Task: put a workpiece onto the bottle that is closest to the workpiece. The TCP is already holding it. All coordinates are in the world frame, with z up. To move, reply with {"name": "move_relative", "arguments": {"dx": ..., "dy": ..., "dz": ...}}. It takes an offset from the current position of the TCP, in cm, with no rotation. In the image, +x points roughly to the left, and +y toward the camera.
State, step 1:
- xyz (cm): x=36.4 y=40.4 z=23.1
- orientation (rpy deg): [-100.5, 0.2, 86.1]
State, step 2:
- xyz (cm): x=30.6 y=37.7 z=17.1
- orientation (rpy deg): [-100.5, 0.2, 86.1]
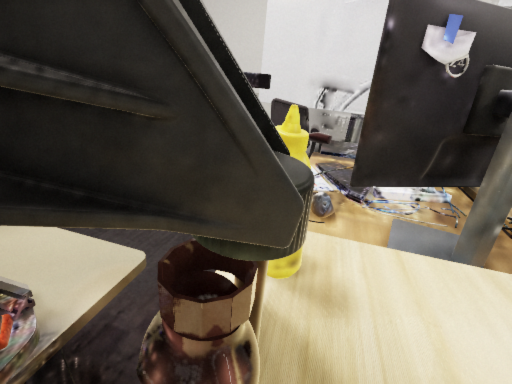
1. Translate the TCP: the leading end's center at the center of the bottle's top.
{"name": "move_relative", "arguments": {"dx": 1.3, "dy": 0.0, "dz": -1.7}}
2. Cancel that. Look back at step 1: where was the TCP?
x=36.4 y=40.4 z=23.1
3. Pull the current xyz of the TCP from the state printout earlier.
x=30.6 y=37.7 z=17.1
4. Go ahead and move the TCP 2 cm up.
{"name": "move_relative", "arguments": {"dx": 0.0, "dy": 0.0, "dz": 2.0}}
